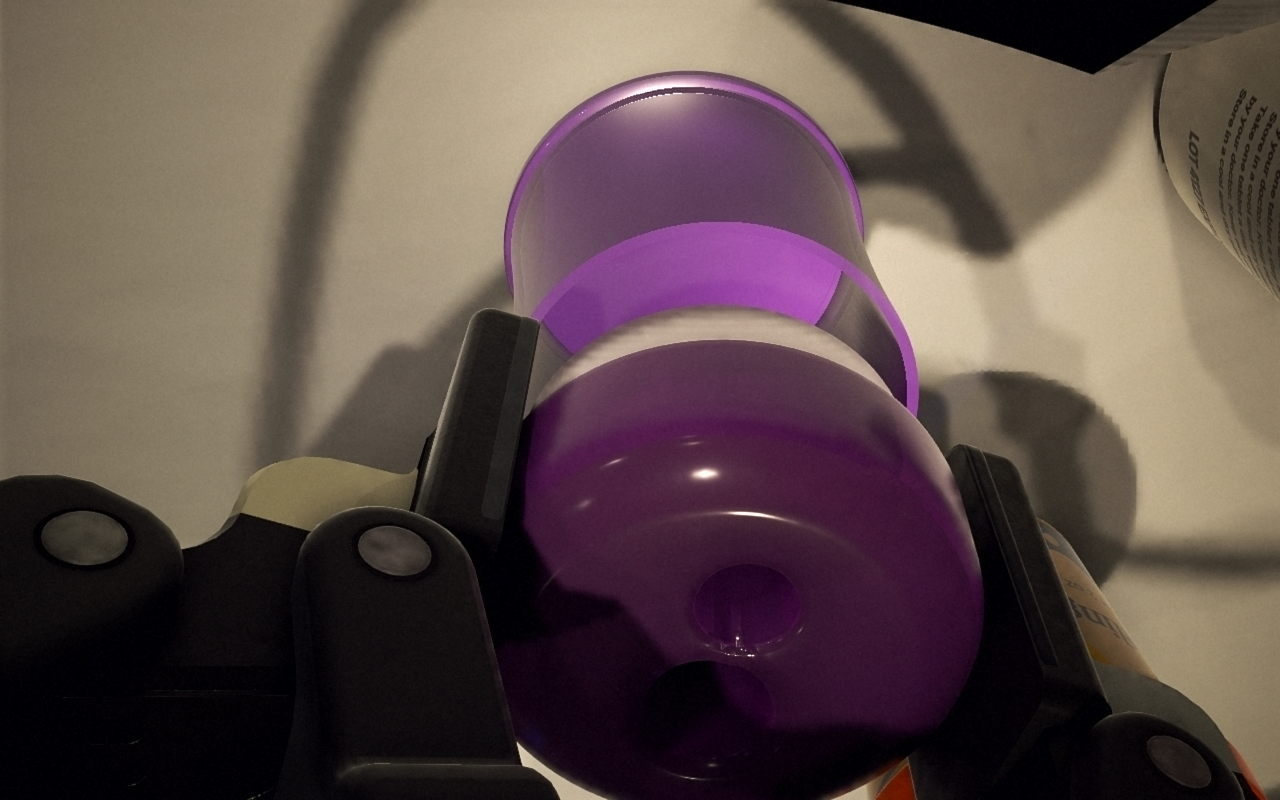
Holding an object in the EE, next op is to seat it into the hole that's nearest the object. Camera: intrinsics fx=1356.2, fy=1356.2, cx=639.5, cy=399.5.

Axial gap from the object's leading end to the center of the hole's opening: 6.4 mm
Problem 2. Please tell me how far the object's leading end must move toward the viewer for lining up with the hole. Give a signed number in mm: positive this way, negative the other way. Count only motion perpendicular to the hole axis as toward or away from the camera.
3.6
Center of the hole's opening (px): (710, 414)
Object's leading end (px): (713, 478)
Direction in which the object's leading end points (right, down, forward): [0.02, -0.52, 0.85]
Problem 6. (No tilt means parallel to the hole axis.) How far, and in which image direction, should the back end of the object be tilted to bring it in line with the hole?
3.4° to the right
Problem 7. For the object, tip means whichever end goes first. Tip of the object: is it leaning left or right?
Right.
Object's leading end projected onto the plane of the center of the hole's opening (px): (708, 444)
